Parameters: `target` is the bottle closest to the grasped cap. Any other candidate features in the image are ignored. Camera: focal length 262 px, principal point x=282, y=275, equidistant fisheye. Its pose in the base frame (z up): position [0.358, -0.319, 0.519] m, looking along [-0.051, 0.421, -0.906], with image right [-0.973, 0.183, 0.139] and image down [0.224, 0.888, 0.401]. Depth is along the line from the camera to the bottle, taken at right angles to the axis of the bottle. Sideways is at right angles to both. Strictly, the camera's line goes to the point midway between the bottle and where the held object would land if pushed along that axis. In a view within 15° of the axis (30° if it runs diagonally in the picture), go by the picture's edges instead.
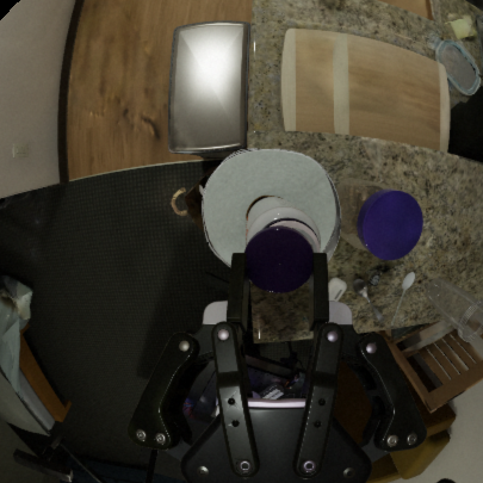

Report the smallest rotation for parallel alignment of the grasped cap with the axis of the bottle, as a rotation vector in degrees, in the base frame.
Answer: [2, -8, 0]
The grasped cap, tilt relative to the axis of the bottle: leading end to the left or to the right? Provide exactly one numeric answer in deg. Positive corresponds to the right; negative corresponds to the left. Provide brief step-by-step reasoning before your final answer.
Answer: Leading end at x=278, y=259
10 mm back along its center line: x=278, y=267
If it were straight, that would be at x=281, y=265
The difference has a component of 2.9 px to the left
At about 1.98 px/mm, that's 2.9 / 1.98 = 1.5 mm
Its back end leans asin(1.5 / 10) = 9° that way, so its leading end points to the right
So: 9
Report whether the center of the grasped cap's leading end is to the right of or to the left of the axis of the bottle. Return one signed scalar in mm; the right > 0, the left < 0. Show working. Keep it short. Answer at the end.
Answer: Leading end at x=278, y=259, bottle at x=289, y=255
Gap along the axis ≈ 4.9 mm
Pushed straight on, it lands at x=277, y=256
Its miss has a component of 11.1 px to the left
Scale that way ≈ 1.79 px/mm
Offset = 11.1 / 1.79 = 6.2 mm
So: -6.2
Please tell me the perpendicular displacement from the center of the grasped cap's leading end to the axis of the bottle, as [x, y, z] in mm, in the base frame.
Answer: [-6.6, 1.2, 0.0]
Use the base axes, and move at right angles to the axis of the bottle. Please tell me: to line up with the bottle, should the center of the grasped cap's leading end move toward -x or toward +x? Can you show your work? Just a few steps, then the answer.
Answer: Move to the right ≈ 6.2 mm, along [-0.98, -0.20, 0.00]
Move further from the camera ≈ 2.5 mm, along [-0.20, 0.98, 0.00]
x: 6.2 × -0.98 + 2.5 × -0.2 = -6.6 mm
So: -x
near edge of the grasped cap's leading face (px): x=265, y=228
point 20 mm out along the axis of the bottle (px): x=296, y=269
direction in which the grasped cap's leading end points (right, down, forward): [-0.01, -0.46, 0.89]
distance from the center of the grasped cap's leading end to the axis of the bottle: 6.7 mm
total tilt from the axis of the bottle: 9°
